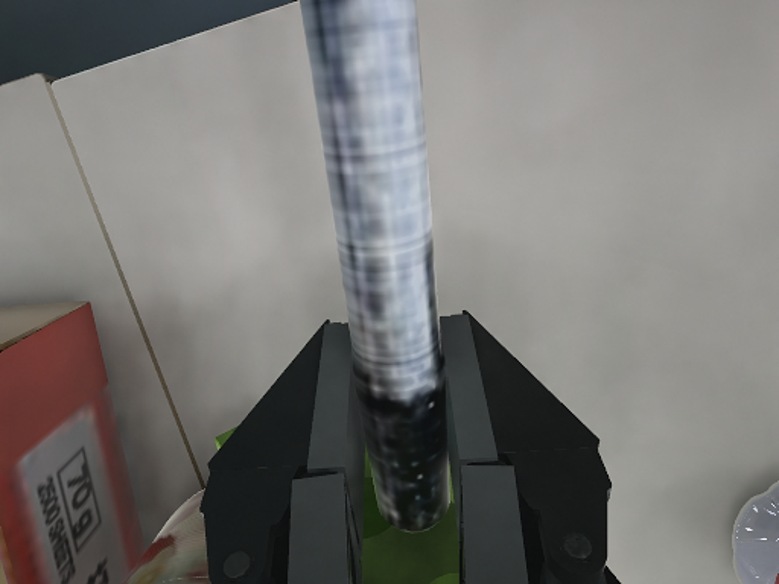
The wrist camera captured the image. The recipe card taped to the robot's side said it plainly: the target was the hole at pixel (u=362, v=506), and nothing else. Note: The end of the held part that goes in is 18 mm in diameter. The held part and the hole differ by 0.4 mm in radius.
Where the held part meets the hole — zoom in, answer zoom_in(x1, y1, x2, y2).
zoom_in(190, 204, 570, 584)
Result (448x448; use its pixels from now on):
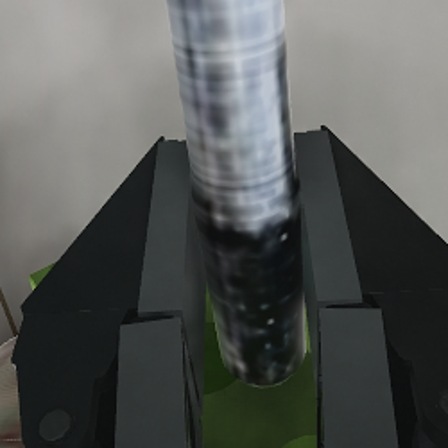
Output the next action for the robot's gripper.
Shift the held part 1.22 cm to the left and 0.60 cm away from the viewer. Then guide it straight in.
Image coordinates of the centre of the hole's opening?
[203, 356]
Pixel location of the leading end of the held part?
[264, 360]
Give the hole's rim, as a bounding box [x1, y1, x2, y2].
[158, 322, 248, 394]
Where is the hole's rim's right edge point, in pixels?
[248, 348]
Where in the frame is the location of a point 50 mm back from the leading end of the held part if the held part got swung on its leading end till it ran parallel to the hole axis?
[238, 147]
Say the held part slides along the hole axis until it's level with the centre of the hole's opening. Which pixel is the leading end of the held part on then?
[265, 369]
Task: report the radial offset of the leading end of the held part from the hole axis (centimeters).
1.36 cm
